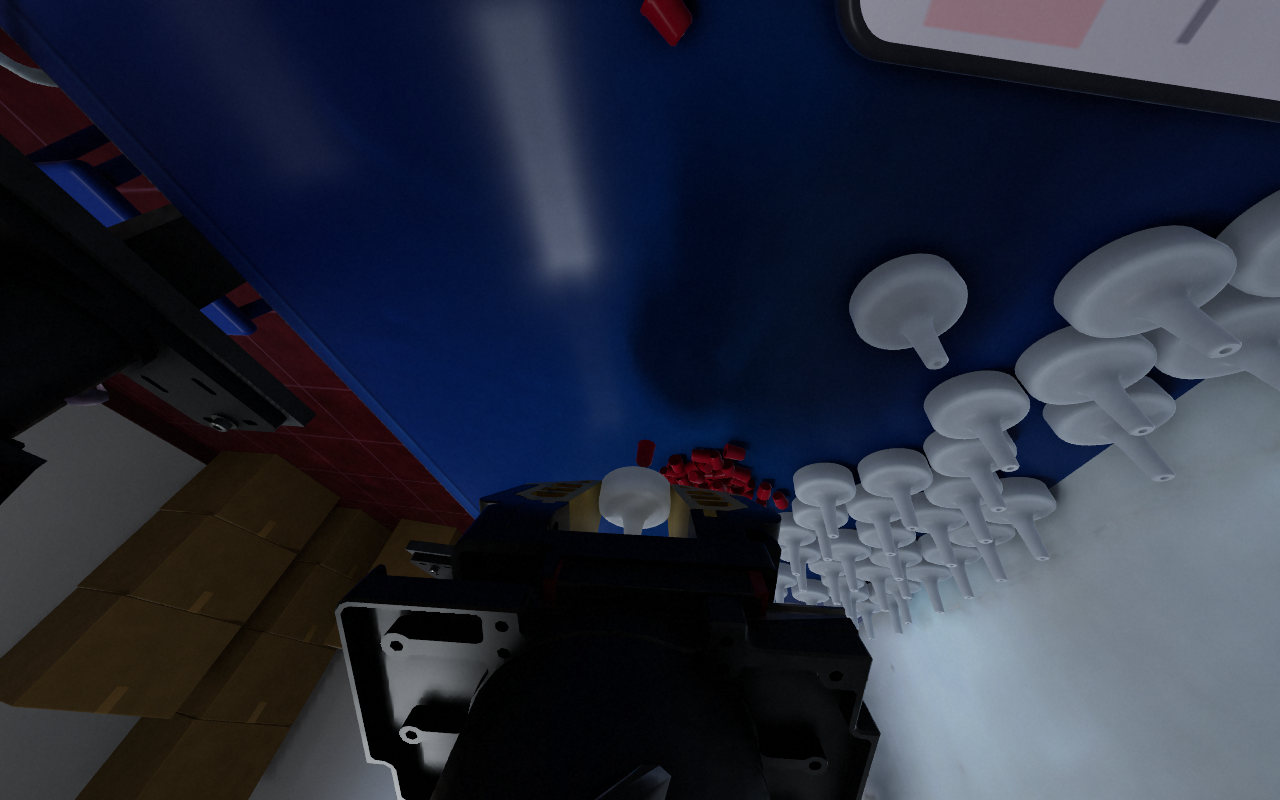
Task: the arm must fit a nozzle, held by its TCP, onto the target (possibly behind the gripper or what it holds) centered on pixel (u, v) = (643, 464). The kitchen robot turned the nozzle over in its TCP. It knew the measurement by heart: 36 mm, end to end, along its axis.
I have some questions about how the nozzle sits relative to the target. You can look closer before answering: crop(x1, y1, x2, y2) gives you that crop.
crop(590, 420, 710, 540)
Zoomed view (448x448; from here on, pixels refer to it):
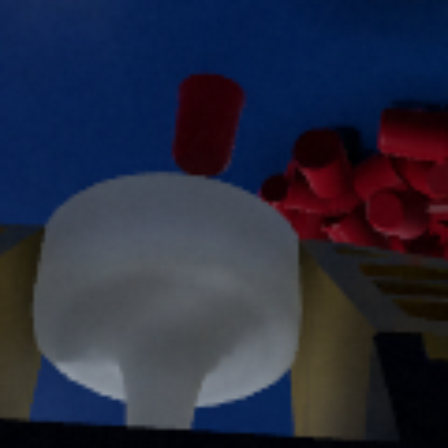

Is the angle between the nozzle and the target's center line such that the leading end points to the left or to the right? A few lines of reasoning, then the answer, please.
Leading end at (172, 257)
20 mm back along its center line: (160, 407)
If it were straight, that would be at (143, 417)
The difference has a component of 15.0 px to the right
At about 9.0 px/mm, that's 15.0 / 9.0 = 1.7 mm
Its rear end leans asin(1.7 / 20) = 5° that way, so its leading end points to the left
Answer: left

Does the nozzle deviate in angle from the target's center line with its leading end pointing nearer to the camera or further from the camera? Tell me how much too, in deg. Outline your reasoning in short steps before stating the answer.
If it were straight, the nozzle would be seen about 62° from end-on
It's seen about 54° from end-on
Its rear end leans 62 - 54 = 8° nearer to the camera, so its leading end points further from the camera
Answer: further, 8 deg

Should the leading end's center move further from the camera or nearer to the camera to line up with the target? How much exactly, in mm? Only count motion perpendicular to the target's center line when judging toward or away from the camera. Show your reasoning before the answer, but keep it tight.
Leading end at (172, 257), target at (199, 164)
Gap along the axis ≈ 7.7 mm
Pushed straight on, it lands at (182, 202)
Its miss has a component of 41.0 px further from the camera
Scale that way ≈ 4.29 px/mm
Offset = 41.0 / 4.29 = 9.6 mm
Answer: nearer, 9.6 mm

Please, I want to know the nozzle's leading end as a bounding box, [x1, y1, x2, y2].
[40, 172, 304, 333]

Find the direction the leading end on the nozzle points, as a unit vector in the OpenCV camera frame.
[0.06, -0.65, 0.76]

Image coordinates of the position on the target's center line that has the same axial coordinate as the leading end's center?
(189, 220)
